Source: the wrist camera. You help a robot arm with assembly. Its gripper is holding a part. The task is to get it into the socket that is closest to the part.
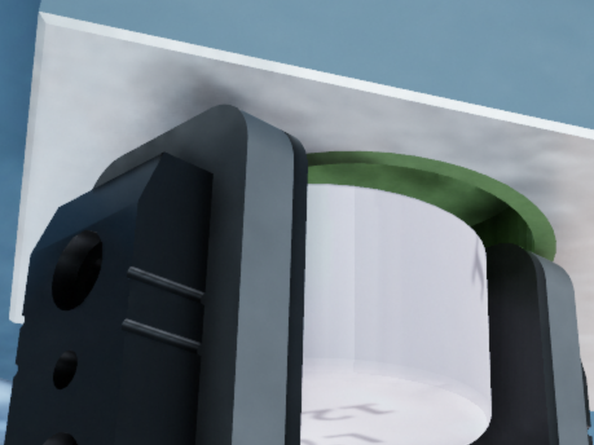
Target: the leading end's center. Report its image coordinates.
[321, 257]
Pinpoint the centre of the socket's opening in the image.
[371, 248]
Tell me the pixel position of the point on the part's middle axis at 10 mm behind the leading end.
[318, 354]
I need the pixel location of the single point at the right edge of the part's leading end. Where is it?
[484, 261]
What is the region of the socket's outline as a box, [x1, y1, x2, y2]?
[207, 163, 534, 315]
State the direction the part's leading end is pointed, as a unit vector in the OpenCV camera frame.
[0.00, -0.89, 0.46]
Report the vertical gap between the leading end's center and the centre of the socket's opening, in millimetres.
6.0
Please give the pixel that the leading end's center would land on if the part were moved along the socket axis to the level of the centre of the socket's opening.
[326, 203]
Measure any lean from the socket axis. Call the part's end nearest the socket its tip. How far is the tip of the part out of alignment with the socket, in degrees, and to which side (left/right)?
3 degrees, left
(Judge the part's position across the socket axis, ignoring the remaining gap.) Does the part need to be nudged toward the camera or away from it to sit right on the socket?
Away from it
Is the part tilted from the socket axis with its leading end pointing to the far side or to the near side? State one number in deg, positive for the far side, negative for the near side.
-3
